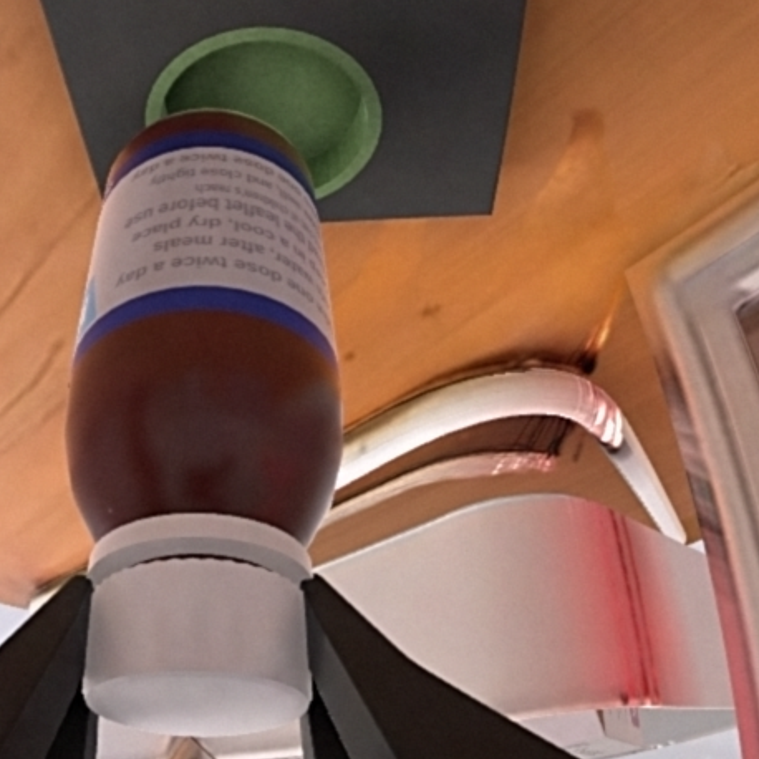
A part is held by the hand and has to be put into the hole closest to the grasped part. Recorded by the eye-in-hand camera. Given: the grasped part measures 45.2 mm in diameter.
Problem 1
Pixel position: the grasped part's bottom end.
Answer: [210, 189]
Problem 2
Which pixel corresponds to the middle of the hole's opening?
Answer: [263, 126]
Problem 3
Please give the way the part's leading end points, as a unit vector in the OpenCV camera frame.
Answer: [0.01, -0.72, 0.69]
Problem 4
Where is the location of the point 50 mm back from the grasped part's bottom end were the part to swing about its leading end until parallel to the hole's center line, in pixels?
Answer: [203, 382]
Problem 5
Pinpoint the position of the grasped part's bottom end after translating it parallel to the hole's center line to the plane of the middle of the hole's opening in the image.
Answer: [212, 136]
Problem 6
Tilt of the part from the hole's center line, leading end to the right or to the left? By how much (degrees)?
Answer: left, 0.8 degrees
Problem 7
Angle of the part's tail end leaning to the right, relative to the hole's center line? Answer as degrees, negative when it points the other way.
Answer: 0.8
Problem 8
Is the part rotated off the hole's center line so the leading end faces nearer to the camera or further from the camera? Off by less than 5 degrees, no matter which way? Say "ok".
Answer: further
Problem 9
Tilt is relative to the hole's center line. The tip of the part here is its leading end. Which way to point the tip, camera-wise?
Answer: Toward the camera.
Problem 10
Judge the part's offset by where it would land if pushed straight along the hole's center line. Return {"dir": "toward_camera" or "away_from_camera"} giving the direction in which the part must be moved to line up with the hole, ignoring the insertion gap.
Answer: {"dir": "toward_camera"}
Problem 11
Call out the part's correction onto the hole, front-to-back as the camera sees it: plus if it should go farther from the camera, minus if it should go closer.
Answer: -3.0 mm
